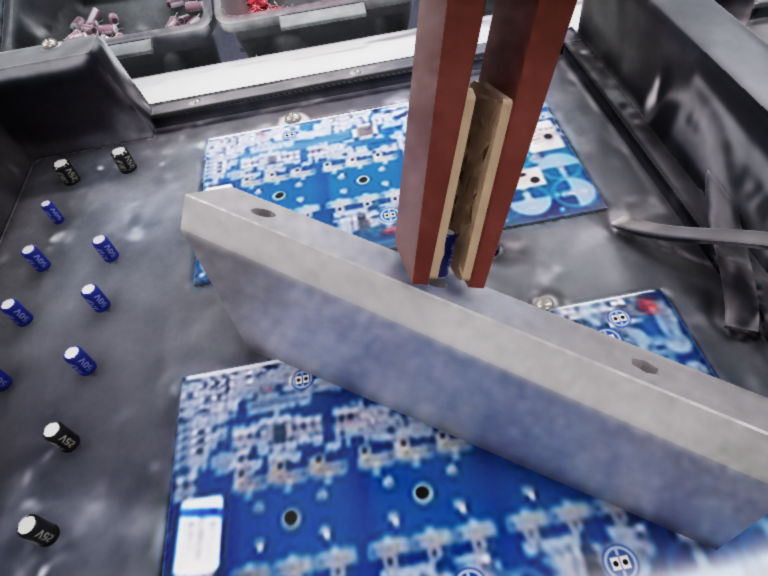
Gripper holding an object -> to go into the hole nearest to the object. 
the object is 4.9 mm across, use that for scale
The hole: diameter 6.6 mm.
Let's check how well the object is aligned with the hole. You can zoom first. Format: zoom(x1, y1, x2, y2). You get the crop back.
zoom(400, 230, 500, 330)
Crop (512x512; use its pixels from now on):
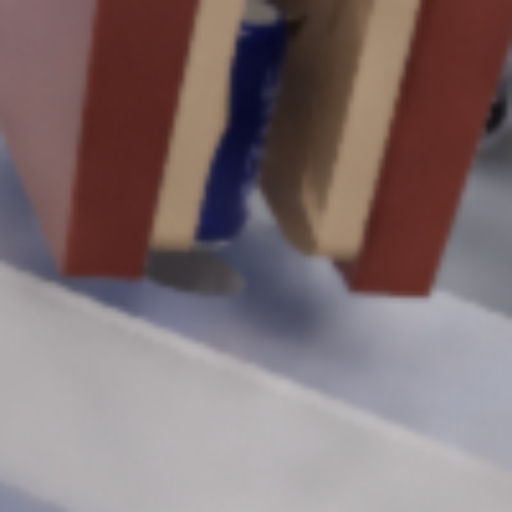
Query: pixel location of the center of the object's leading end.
(191, 227)
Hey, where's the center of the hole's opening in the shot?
(175, 263)
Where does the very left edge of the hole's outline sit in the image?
(106, 241)
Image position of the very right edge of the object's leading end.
(244, 239)
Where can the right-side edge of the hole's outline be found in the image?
(244, 285)
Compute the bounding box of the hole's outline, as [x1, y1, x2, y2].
[106, 232, 243, 295]
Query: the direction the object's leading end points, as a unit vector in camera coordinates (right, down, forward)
[-0.15, 0.88, 0.46]
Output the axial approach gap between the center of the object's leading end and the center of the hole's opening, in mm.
2 mm
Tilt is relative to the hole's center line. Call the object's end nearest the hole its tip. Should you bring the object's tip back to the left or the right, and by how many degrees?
The left, 5°
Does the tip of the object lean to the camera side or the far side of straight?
It leans to the far side, by 6°.
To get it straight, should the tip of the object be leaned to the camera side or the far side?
Lean it 6° to the camera side.
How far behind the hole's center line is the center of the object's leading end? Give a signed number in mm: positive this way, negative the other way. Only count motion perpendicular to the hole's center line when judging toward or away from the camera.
0
